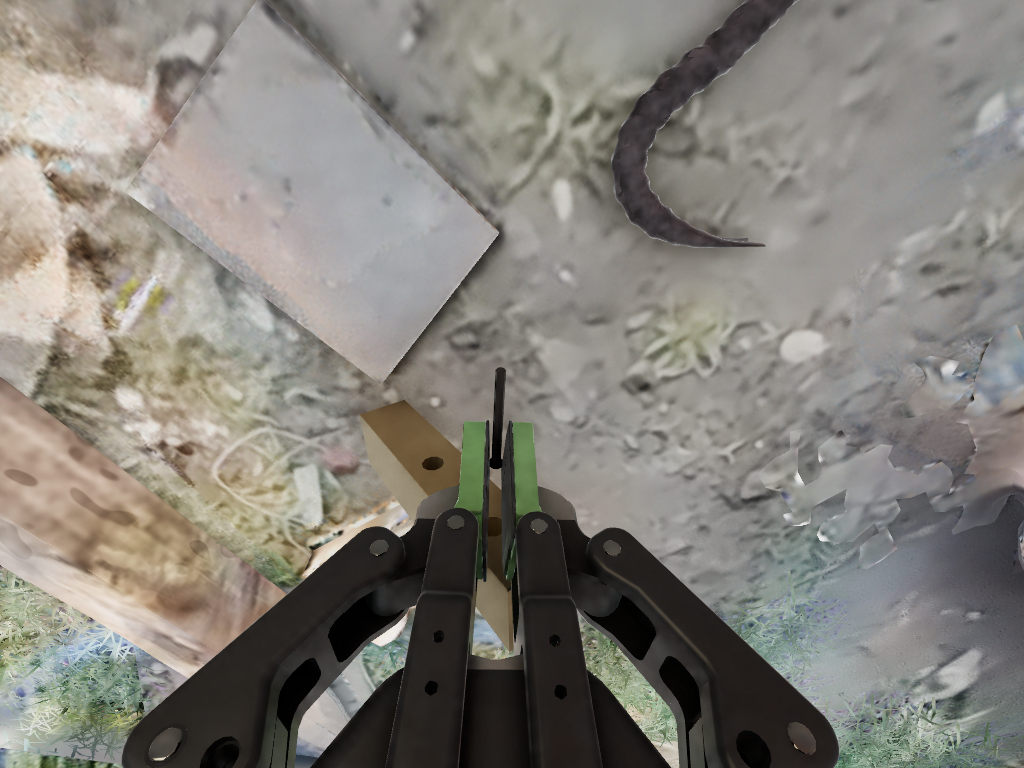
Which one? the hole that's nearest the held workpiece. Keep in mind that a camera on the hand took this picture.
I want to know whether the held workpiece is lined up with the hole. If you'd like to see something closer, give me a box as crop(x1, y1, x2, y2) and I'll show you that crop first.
crop(350, 370, 570, 590)
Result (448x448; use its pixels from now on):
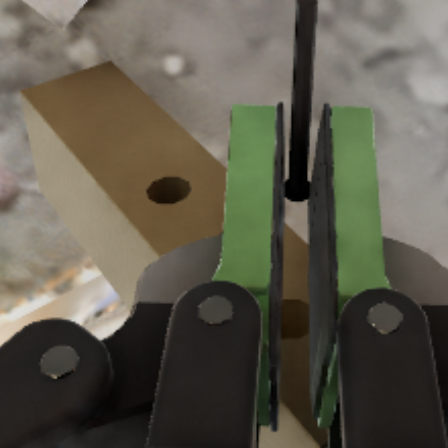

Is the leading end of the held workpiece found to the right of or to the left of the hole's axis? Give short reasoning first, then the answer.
Leading end at (297, 191), hole at (290, 318)
Gap along the axis ≈ 31.0 mm
Pushed straight in, it lands at (302, 317)
Its miss has a component of 11.9 px to the right
Scale that way ≈ 5.1 px/mm
Offset = 11.9 / 5.1 = 2.3 mm
Answer: right

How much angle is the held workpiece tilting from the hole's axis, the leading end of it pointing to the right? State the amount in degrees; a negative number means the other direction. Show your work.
Leading end at (297, 191)
30 mm back along its center line: (303, 60)
If it were straight, that would be at (290, 46)
The difference has a component of 11.9 px to the right
At about 6.14 px/mm, that's 11.9 / 6.14 = 1.9 mm
Its rear end leans asin(1.9 / 30) = 4° that way, so its leading end points to the left
Answer: -4

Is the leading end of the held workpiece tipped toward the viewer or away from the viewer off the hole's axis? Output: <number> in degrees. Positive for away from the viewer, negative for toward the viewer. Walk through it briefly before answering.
If it were straight, the held workpiece would be seen about 52° from end-on
It's seen about 44° from end-on
Its rear end leans 52 - 44 = 8° toward the viewer, so its leading end points away from the viewer
Answer: 8

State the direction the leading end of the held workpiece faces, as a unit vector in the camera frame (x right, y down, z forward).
[-0.06, 0.81, 0.58]

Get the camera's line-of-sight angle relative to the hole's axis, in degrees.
44

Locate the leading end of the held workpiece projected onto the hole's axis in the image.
(284, 192)
